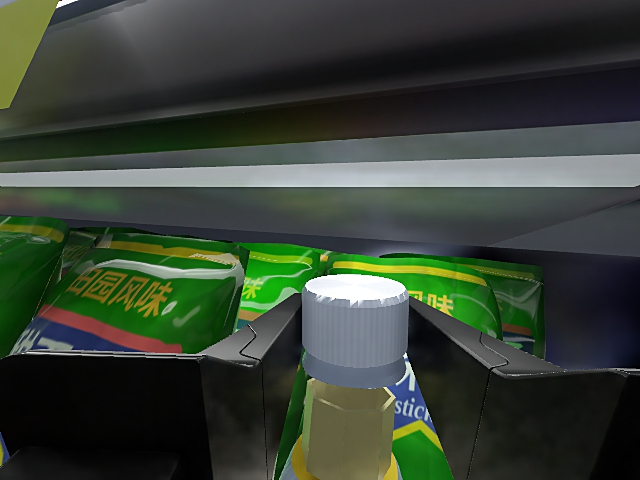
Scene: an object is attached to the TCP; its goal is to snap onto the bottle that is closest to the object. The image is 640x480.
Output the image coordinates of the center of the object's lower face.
(353, 356)

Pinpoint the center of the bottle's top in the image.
(350, 388)

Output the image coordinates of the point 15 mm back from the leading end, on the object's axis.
(353, 316)

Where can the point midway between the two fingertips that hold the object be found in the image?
(346, 307)

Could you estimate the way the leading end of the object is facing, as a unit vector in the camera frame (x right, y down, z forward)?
[0.00, 1.00, 0.09]

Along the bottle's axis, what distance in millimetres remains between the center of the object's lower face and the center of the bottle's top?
11 mm

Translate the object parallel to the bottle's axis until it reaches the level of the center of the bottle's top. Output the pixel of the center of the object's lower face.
(350, 388)

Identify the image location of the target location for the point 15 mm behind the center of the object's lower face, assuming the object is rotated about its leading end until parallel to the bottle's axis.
(356, 314)

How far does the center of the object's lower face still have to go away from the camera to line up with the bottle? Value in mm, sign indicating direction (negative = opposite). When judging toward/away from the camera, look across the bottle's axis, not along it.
0

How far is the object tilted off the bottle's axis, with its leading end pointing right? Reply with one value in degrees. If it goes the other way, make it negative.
4

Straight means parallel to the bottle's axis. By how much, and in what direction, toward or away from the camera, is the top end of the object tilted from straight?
9° toward the camera

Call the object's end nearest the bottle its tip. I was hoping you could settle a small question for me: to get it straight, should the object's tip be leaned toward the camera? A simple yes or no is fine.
Yes
